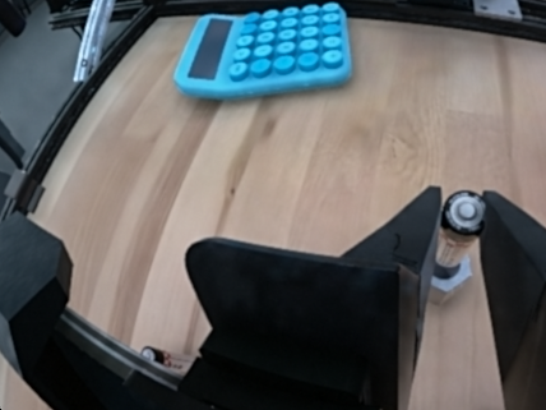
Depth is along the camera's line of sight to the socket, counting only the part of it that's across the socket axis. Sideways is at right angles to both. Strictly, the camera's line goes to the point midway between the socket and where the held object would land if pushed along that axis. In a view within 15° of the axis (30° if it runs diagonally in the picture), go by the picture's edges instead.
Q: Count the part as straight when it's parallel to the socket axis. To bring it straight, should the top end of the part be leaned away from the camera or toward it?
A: Lean it 7.0 degrees away from the camera.

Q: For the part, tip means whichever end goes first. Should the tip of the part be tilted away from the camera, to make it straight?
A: No

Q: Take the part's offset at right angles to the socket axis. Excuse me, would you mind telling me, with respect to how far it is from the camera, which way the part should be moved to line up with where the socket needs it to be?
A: Farther from the camera

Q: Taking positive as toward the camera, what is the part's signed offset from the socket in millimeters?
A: +2.9 mm
